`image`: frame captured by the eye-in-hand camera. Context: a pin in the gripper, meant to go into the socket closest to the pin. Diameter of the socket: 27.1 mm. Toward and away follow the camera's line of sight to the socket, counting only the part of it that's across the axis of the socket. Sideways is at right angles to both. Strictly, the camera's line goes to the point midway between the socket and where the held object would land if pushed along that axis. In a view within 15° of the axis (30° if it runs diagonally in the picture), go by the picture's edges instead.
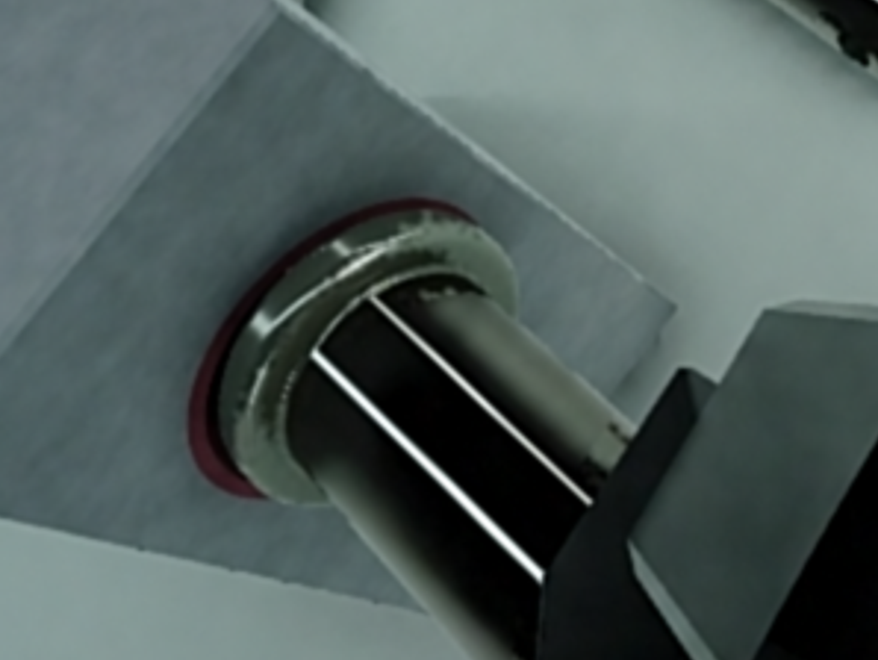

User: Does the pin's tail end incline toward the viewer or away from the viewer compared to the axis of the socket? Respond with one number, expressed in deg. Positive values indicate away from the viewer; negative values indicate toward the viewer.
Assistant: -3
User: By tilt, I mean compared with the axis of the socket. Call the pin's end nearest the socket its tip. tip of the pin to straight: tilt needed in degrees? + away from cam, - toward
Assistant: -3°
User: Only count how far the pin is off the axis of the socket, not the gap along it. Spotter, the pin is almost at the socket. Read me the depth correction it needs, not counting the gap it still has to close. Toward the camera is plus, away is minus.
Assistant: -4.1 mm
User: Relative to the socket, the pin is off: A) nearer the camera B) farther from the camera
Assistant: A
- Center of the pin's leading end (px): [362, 346]
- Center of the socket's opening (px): [350, 352]
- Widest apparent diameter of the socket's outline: 332 px
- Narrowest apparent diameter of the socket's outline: 190 px
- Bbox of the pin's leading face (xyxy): [212, 203, 494, 480]
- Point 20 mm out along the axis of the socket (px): [500, 501]
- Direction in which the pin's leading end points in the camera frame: [-0.66, -0.49, 0.58]
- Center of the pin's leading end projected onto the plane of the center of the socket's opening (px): [339, 322]
